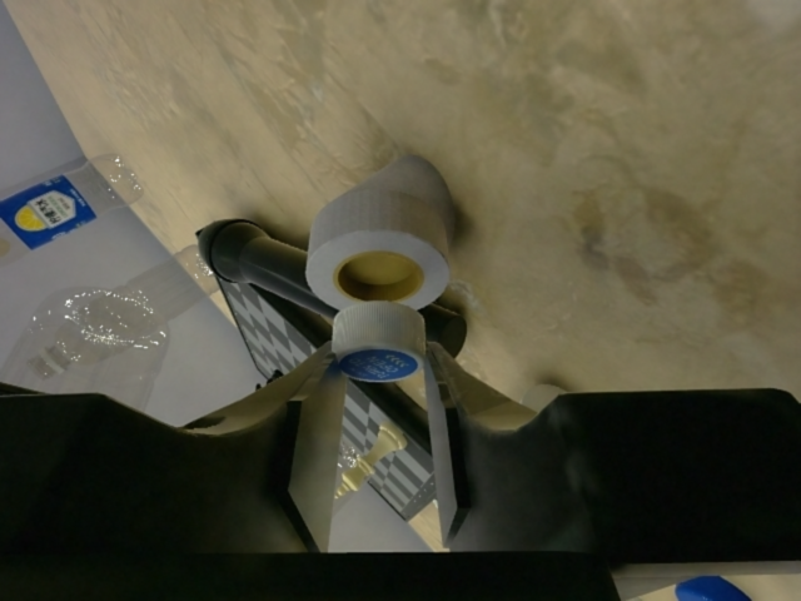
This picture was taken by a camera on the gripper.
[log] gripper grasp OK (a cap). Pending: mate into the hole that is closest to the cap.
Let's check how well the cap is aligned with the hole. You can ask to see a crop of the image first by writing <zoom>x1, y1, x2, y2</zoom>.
<zoom>290, 160, 520, 390</zoom>
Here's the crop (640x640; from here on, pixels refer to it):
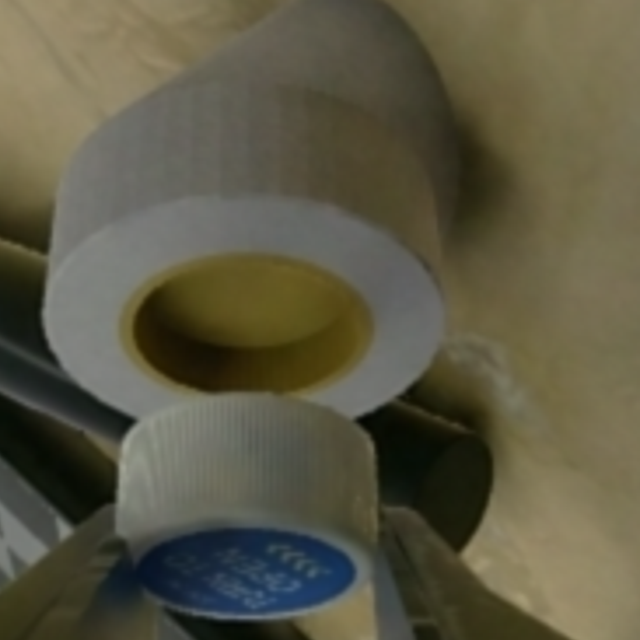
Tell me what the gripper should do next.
Move the cap 9 mm farther from the camera. Then slide it straight in.
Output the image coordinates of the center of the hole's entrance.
x=247, y=335
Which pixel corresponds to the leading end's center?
x=248, y=456
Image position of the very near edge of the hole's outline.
x=246, y=261
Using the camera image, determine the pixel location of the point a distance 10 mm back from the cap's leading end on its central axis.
x=247, y=532
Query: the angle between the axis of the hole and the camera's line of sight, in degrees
54
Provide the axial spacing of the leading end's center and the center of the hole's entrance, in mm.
25
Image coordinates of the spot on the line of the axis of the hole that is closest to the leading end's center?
x=247, y=492
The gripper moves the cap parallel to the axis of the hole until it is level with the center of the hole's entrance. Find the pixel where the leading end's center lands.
x=248, y=294
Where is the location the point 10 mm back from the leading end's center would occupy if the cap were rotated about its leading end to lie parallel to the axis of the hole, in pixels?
x=249, y=531
